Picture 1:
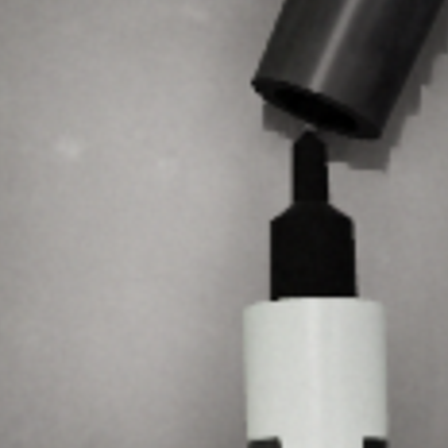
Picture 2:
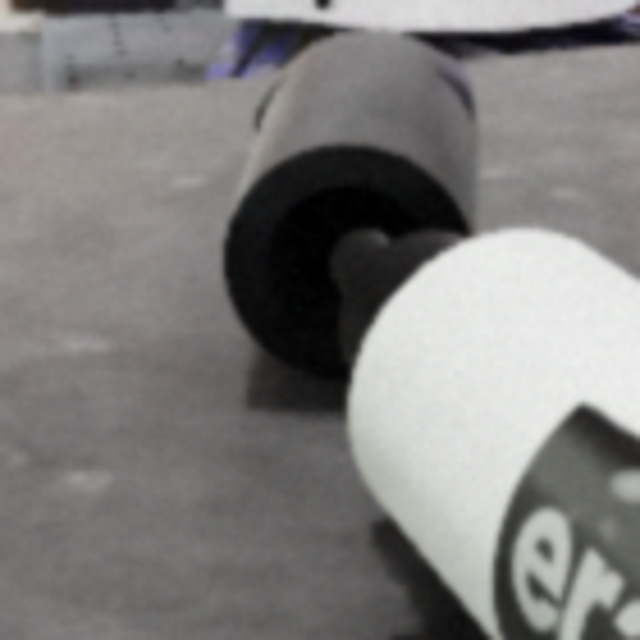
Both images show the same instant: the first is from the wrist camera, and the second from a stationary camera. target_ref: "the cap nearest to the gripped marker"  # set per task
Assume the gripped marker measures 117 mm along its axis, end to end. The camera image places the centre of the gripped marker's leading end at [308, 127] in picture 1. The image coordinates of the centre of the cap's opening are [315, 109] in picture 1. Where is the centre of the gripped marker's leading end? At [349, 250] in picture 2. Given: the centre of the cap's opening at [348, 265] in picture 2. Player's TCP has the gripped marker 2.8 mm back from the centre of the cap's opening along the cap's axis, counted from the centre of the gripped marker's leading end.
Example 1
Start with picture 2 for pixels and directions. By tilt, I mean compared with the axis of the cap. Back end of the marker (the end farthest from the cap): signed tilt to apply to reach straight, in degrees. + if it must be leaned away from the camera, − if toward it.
5°
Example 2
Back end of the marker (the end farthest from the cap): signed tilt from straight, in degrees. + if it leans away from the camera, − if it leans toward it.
-5°
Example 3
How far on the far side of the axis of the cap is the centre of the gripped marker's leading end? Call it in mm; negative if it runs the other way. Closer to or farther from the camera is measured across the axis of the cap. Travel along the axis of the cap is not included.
-2.0
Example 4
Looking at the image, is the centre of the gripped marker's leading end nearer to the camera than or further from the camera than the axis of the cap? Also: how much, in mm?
Nearer, 2.0 mm
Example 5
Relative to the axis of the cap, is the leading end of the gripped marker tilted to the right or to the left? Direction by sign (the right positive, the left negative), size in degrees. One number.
-24
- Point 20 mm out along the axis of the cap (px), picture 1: [248, 266]
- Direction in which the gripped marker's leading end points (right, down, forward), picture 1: [-0.02, -1.00, -0.03]
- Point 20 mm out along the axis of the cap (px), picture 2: [324, 406]
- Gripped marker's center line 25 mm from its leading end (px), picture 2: [540, 422]
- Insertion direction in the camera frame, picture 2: [0.05, -0.21, 0.98]
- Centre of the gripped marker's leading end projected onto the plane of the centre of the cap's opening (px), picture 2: [351, 235]
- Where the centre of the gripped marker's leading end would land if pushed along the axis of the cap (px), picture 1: [317, 106]
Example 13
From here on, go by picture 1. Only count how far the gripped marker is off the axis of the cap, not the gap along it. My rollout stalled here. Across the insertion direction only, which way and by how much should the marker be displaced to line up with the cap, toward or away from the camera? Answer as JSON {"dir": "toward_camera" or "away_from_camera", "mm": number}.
{"dir": "away_from_camera", "mm": 2.0}
